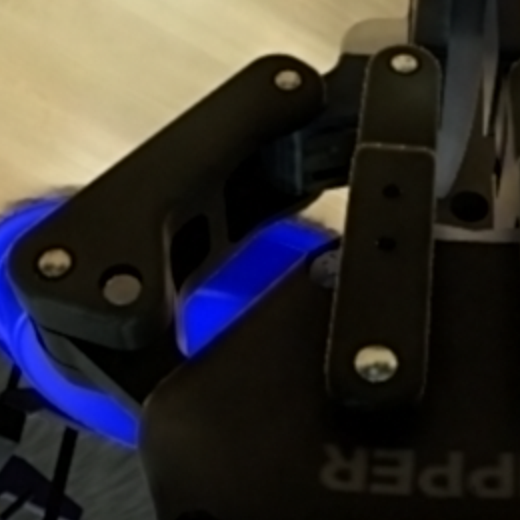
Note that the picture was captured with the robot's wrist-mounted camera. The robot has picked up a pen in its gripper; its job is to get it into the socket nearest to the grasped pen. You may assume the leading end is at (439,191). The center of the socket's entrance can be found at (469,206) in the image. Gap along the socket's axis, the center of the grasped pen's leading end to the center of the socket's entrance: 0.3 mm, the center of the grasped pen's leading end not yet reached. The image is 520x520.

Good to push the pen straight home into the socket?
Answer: Not yet. Move the pen 8 mm right and 3 mm to the near side. Then guide it straight in.
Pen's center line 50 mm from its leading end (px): (460,41)
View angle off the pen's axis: 40 deg
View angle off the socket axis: 39 deg
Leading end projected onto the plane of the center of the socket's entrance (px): (439,192)
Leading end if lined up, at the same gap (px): (469,205)
